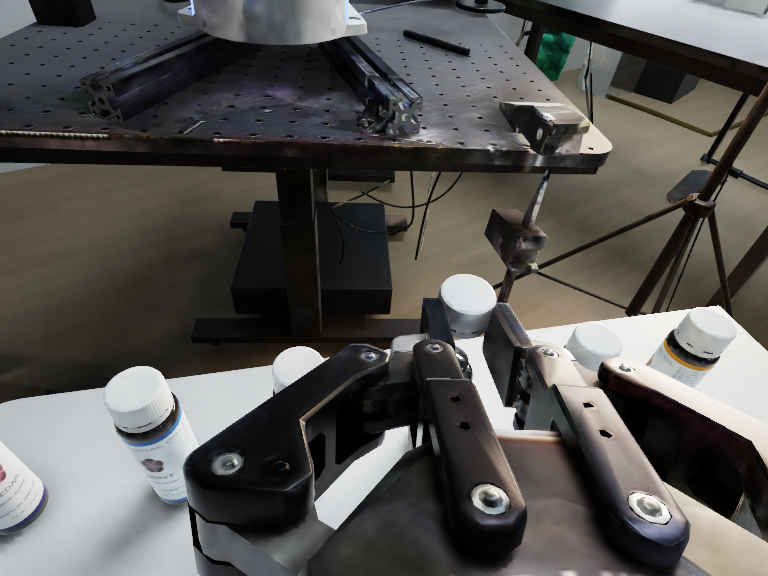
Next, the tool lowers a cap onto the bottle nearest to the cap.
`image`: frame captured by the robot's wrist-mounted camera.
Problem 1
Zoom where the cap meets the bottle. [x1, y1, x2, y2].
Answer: [420, 280, 560, 420]
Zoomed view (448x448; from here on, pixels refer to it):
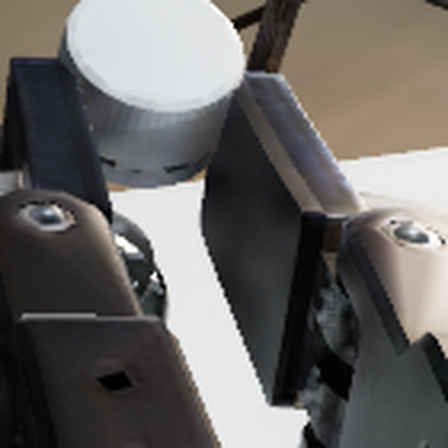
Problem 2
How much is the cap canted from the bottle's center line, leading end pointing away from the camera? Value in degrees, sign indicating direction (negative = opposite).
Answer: 4
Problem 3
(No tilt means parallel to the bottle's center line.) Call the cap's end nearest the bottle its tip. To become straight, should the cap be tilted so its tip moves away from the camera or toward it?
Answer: It should be tilted so its tip moves toward the camera.
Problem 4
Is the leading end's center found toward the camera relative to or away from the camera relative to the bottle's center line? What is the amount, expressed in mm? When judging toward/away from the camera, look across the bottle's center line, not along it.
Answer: 2.4 mm toward
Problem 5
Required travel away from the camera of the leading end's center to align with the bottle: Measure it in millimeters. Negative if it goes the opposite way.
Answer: 2.4
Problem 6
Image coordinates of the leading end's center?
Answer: [133, 118]
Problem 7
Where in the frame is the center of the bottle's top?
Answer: [96, 251]
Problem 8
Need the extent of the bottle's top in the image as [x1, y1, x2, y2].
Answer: [38, 205, 154, 299]
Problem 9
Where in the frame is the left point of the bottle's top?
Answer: [38, 235]
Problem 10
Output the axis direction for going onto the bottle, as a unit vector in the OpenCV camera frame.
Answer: [-0.06, 0.73, 0.68]
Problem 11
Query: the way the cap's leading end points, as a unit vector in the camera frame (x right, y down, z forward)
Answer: [-0.05, 0.68, 0.73]
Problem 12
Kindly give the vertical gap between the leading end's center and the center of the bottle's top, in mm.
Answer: 28.7
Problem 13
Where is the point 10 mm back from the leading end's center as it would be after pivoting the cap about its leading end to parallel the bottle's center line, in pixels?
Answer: [148, 59]
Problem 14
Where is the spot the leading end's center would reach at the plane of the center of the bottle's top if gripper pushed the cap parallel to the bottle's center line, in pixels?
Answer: [95, 265]
